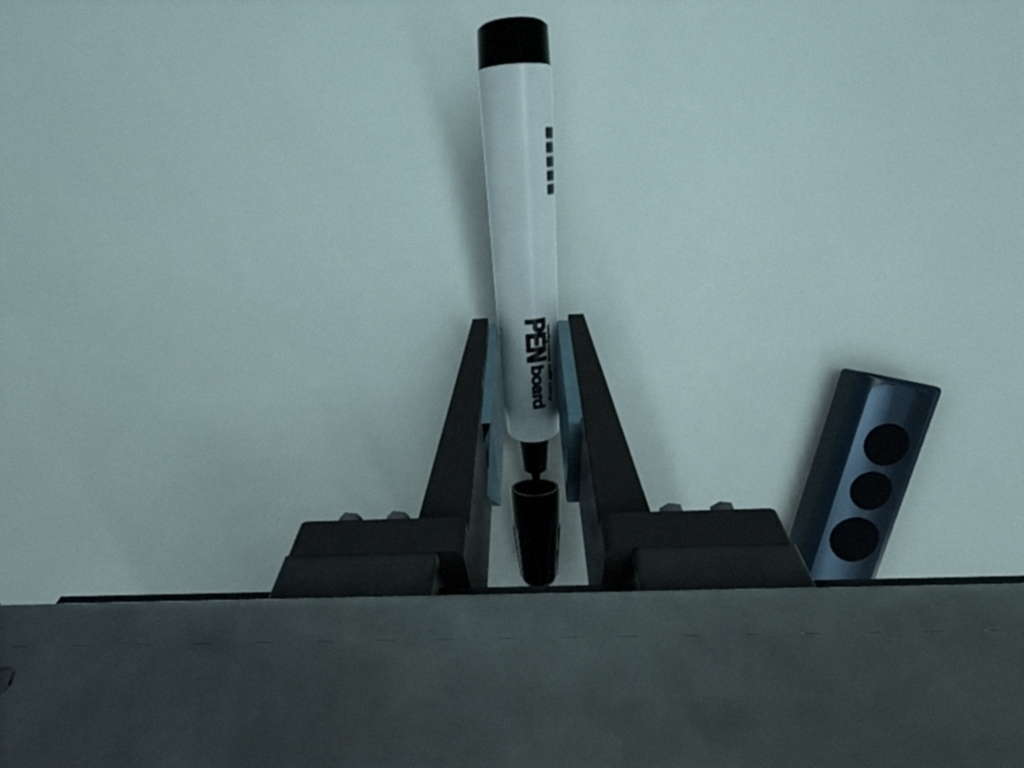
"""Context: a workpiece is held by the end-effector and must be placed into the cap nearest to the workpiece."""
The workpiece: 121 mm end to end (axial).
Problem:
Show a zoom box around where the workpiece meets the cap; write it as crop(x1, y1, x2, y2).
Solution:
crop(470, 400, 610, 540)
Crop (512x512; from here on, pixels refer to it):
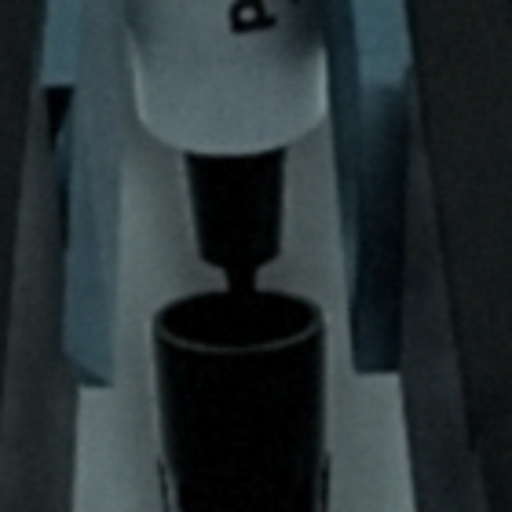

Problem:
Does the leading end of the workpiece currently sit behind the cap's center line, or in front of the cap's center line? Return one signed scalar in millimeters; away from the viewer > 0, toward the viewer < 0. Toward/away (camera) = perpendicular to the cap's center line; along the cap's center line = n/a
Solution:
-0.3
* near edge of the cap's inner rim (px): [238, 347]
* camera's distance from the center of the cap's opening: 16.1 cm
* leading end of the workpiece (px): [242, 299]
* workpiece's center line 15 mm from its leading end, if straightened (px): [234, 134]

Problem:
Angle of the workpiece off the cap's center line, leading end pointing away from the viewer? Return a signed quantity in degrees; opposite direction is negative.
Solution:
+16

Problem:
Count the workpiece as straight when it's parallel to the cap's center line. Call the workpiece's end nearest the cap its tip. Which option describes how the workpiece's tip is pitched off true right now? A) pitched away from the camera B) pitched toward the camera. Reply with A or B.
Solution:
A
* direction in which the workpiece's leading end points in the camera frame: [0.06, 0.90, 0.43]
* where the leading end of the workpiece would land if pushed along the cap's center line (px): [242, 319]
